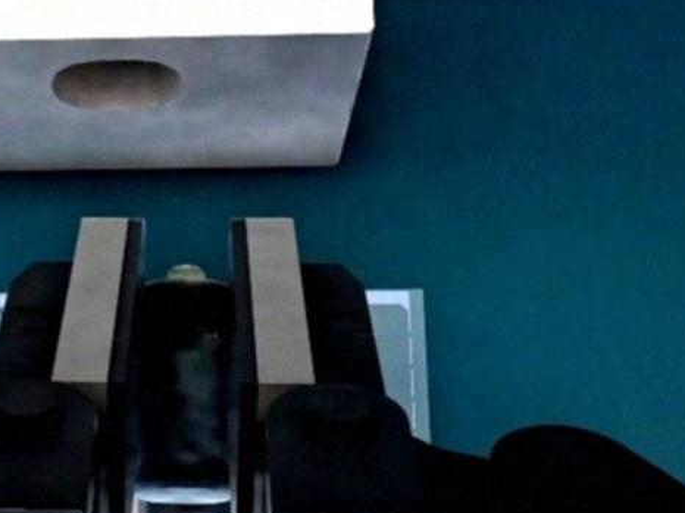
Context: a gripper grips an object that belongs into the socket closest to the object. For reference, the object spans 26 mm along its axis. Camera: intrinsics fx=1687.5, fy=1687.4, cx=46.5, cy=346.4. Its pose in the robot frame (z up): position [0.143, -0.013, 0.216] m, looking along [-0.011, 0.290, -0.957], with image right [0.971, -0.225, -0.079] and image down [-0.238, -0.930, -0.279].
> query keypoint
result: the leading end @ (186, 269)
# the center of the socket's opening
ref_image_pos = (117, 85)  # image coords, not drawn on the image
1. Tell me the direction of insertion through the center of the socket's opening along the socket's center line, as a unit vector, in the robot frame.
[0.24, 0.97, 0.00]
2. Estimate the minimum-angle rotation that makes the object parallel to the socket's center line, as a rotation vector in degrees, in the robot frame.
[0, 0, 1]
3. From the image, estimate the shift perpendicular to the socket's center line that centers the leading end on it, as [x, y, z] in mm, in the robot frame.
[-7.8, 1.9, -4.1]
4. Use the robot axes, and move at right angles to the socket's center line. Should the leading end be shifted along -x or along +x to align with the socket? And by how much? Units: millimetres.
7.8 mm -x
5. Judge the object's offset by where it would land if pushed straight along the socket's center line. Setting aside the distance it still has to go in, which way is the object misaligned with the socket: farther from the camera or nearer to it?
Nearer
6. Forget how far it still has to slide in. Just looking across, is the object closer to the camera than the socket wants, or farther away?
closer
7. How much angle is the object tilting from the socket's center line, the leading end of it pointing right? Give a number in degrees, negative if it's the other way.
1.2
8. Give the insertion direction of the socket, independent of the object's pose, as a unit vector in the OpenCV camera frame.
[0.01, -0.96, 0.28]
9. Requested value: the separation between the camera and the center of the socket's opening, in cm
20.8 cm
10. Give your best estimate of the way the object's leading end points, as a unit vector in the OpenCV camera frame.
[0.03, -0.96, 0.28]
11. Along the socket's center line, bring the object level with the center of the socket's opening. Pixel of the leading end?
(183, 69)
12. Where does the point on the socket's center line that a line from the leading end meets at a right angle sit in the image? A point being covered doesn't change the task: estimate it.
(117, 282)
